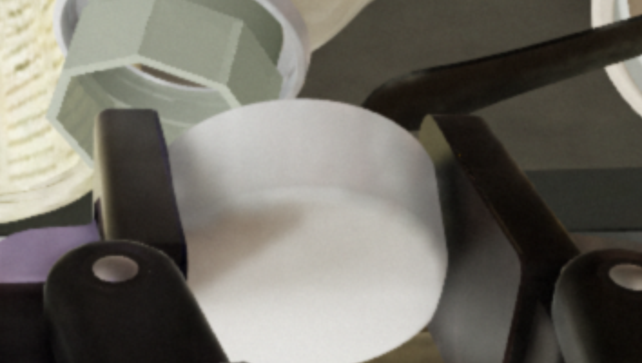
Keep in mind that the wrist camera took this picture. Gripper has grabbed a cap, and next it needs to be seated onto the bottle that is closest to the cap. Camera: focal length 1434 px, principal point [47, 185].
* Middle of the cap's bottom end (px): [288, 198]
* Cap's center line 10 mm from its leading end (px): [293, 266]
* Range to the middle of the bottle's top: 18.0 cm
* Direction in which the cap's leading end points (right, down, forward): [0.06, -0.76, 0.65]
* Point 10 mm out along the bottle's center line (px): [136, 195]
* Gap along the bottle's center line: 9.0 mm
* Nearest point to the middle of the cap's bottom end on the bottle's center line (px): [138, 189]
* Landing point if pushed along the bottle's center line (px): [301, 137]
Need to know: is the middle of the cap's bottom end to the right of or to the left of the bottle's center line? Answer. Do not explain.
Right
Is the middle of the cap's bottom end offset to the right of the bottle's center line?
Yes
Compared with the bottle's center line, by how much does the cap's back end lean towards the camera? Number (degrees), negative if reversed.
8
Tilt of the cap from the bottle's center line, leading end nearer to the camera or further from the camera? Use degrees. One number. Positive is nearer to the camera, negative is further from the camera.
-8
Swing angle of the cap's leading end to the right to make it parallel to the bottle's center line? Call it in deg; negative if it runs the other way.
11
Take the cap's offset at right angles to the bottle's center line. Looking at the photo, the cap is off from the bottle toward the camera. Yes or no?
Yes
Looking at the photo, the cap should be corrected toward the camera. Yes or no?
No
